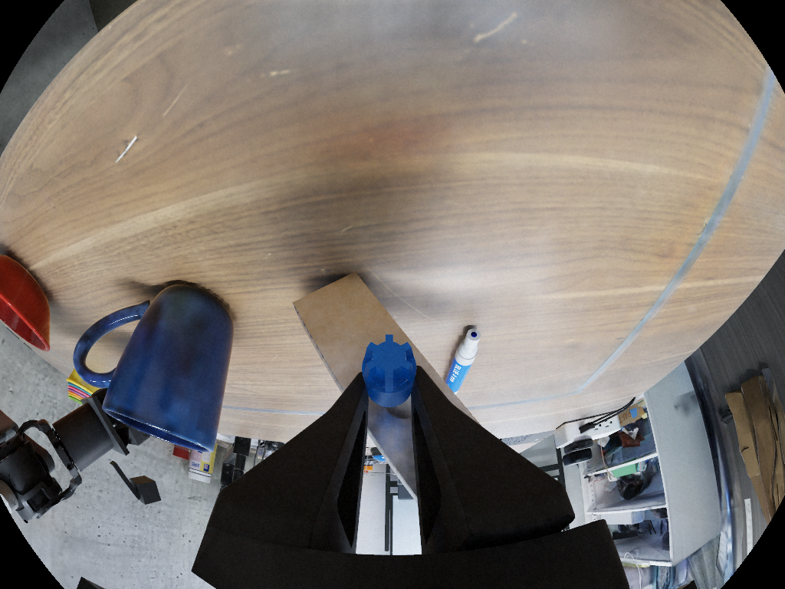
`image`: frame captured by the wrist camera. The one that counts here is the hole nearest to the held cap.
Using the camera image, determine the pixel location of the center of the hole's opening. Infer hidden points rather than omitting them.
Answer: x=403, y=398
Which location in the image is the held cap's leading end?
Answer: x=389, y=385
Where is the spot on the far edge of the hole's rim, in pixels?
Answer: x=404, y=378
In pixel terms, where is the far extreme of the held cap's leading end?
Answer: x=390, y=364
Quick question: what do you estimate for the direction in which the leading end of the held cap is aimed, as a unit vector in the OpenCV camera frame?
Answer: [-0.01, 0.59, 0.81]
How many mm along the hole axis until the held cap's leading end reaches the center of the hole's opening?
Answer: 20 mm
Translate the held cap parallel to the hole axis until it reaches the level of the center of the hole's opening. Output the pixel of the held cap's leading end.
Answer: x=389, y=401
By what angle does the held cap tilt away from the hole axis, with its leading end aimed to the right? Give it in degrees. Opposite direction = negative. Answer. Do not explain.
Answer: -1
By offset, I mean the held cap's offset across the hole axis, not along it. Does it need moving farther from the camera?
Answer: Yes.
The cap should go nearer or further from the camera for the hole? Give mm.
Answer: Further, 2 mm.
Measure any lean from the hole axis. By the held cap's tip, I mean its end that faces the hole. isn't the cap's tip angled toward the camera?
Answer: no
